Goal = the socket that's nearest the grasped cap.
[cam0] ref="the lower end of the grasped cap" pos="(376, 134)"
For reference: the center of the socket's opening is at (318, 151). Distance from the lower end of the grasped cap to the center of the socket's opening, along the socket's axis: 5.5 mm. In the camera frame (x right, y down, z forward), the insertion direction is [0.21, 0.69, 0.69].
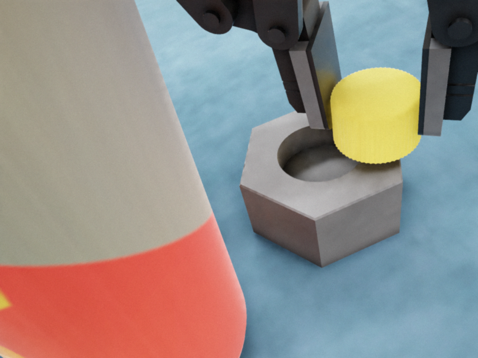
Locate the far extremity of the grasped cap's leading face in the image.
(372, 108)

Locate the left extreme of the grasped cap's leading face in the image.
(333, 137)

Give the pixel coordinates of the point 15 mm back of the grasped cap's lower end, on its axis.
(375, 100)

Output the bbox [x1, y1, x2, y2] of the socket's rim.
[277, 124, 362, 181]

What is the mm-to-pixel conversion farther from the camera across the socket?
1.8

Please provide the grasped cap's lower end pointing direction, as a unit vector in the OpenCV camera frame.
[0.22, 0.67, 0.71]
